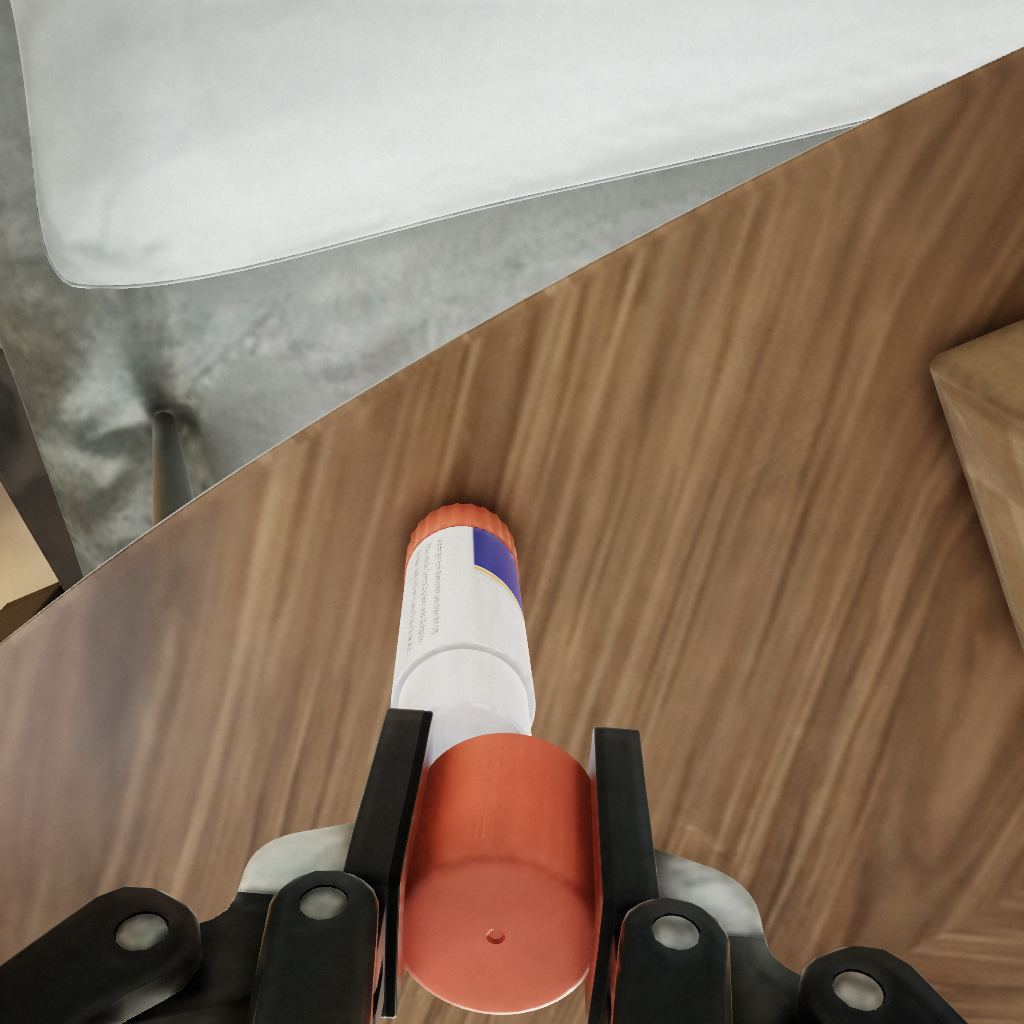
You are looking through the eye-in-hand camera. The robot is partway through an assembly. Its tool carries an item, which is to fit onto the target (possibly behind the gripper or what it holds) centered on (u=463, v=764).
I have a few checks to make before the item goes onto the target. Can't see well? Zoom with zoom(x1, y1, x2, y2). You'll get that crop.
zoom(280, 514, 790, 1024)
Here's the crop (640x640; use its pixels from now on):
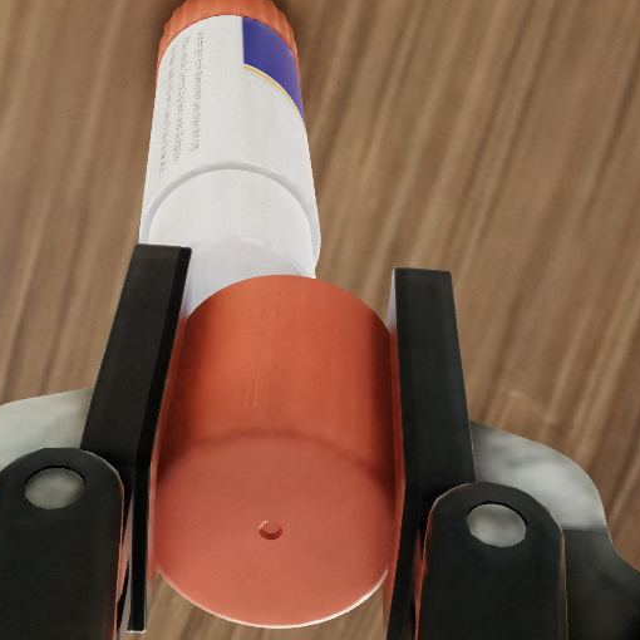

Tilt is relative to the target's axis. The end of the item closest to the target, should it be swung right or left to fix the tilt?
It should be swung left.

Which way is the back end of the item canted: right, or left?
It's canted left.

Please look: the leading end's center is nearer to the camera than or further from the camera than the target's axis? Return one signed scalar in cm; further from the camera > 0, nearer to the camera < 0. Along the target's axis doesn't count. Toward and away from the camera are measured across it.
-0.35

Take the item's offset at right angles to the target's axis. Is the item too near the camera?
Yes

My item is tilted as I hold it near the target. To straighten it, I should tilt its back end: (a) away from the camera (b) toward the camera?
b

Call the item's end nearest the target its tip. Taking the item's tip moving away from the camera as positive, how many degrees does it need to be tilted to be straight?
3°
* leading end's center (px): (285, 371)
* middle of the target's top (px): (230, 314)
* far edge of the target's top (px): (234, 391)
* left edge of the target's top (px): (141, 319)
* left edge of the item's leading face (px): (172, 370)
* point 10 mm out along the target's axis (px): (231, 357)
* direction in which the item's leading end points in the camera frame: [0.06, -0.37, 0.93]
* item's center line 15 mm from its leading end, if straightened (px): (292, 451)
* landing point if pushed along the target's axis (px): (279, 287)
